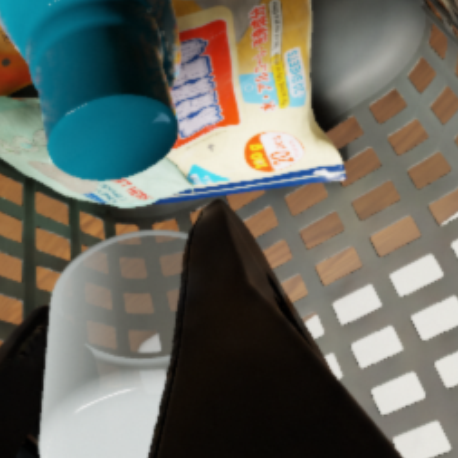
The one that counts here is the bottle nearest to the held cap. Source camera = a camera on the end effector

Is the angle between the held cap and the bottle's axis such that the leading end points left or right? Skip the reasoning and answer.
right
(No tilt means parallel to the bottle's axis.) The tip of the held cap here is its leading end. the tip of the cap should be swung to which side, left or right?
left
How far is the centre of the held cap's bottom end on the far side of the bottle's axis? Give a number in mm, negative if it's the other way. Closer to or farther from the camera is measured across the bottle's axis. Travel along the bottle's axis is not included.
+5.8
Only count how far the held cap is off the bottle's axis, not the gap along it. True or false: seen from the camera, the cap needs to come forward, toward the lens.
True
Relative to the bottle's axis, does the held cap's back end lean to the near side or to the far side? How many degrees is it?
17° to the near side
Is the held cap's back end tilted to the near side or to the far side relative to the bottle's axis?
near side
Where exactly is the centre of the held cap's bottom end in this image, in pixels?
[149, 301]
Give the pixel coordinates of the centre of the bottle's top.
[115, 144]
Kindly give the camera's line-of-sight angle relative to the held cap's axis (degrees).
48
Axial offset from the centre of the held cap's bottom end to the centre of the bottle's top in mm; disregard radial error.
29.7 mm
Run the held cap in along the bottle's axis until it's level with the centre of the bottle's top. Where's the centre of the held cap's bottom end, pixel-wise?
[119, 162]
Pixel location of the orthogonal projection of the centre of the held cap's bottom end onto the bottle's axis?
[145, 286]
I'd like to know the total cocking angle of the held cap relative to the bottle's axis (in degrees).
18
